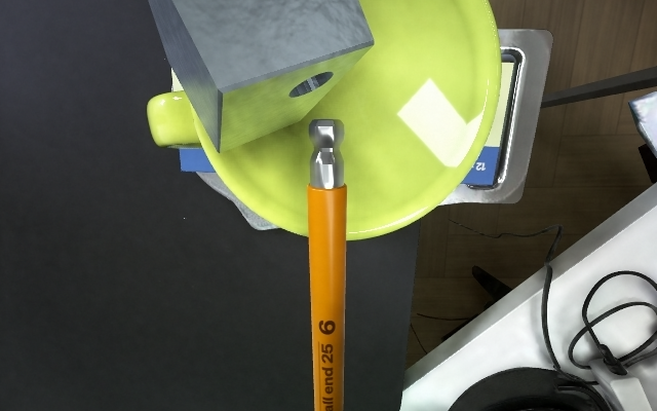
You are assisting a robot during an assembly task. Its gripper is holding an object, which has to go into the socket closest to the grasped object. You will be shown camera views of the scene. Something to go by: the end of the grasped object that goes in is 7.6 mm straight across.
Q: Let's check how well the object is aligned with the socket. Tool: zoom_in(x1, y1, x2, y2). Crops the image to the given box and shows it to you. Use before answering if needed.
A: zoom_in(260, 20, 520, 280)
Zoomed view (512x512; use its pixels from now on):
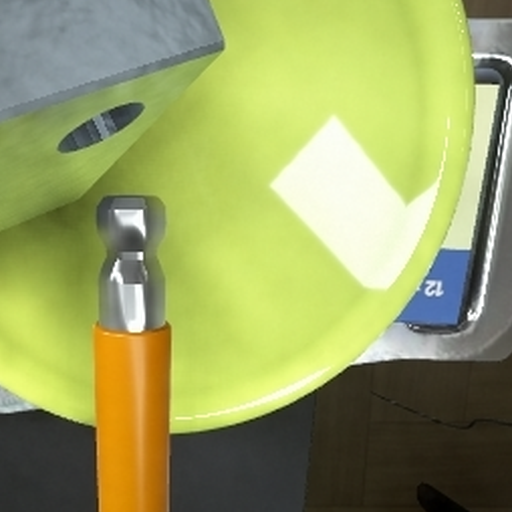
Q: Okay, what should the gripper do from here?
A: Tilt the object's tail end 25 degrees right and 7 degrees closer to the camera, pivoting on its leading end. Move the object 0.5 mm closer to the camera. Then guide it straight in.
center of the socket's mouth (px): (100, 128)
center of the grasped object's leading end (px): (131, 195)
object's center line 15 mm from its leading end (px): (131, 356)
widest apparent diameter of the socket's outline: 97 px
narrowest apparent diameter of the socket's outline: 25 px
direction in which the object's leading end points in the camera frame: [0.00, -0.94, -0.33]
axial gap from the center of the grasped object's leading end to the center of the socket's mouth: 5.9 mm
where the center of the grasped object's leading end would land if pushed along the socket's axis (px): (101, 130)
